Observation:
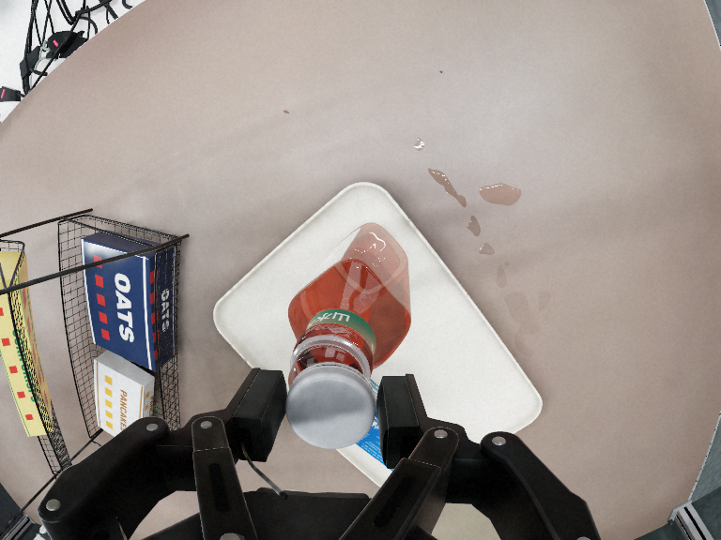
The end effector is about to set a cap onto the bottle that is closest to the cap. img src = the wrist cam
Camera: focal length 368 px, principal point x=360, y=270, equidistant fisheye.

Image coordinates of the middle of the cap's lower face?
x=331, y=402

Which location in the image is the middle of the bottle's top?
x=324, y=387

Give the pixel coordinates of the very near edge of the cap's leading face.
x=343, y=363

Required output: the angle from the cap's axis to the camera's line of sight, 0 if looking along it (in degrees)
27.6 deg

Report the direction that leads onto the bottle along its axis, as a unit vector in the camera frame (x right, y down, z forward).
[0.11, -0.27, 0.96]

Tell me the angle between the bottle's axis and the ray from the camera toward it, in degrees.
36.1 deg

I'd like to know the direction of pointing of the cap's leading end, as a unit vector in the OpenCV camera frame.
[0.00, -0.12, 0.99]

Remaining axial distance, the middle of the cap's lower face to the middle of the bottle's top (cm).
0.67 cm

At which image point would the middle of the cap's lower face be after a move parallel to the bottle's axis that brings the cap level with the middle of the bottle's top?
x=334, y=393

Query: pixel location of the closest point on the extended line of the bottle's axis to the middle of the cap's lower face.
x=321, y=395

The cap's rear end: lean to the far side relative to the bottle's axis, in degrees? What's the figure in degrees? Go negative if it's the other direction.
-10.7

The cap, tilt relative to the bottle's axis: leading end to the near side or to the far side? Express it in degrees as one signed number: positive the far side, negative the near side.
10.7

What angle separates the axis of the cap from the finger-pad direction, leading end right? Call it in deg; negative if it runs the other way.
-0.2

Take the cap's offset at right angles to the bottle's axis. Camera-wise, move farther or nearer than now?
Nearer

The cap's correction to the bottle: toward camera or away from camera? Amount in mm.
Toward camera, 2.1 mm.

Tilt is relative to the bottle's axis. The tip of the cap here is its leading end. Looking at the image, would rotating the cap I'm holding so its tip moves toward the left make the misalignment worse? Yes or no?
Yes
